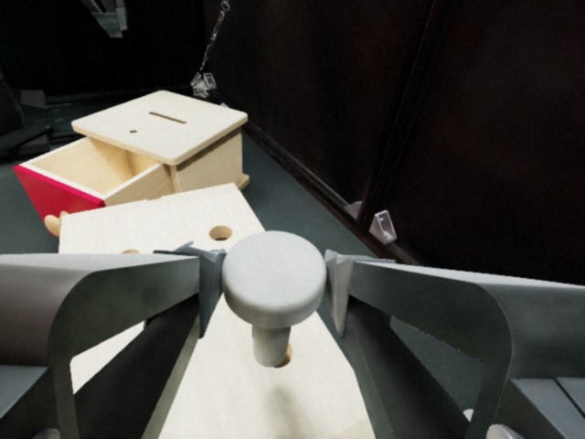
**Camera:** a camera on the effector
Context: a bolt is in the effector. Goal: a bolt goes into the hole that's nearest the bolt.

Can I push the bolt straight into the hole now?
Not yet. Move the bolt 3.4 mm to the right and 10.5 mm further from the camera. Then guide it straight in.
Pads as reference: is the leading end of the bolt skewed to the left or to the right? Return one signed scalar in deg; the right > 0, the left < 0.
+2
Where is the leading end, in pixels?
(270, 351)
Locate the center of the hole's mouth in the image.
(277, 352)
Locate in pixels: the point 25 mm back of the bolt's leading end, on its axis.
(272, 317)
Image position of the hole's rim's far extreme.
(278, 337)
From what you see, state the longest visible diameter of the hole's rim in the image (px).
31
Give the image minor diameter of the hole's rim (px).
30
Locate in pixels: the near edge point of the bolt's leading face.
(268, 367)
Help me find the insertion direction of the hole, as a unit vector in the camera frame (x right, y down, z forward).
[-0.09, 0.76, 0.64]
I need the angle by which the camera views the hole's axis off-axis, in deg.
27
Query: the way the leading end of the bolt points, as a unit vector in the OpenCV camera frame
[-0.08, 0.77, 0.63]
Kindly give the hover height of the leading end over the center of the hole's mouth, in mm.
21.0
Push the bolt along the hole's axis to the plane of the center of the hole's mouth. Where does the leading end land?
(268, 372)
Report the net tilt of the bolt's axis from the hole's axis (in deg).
1
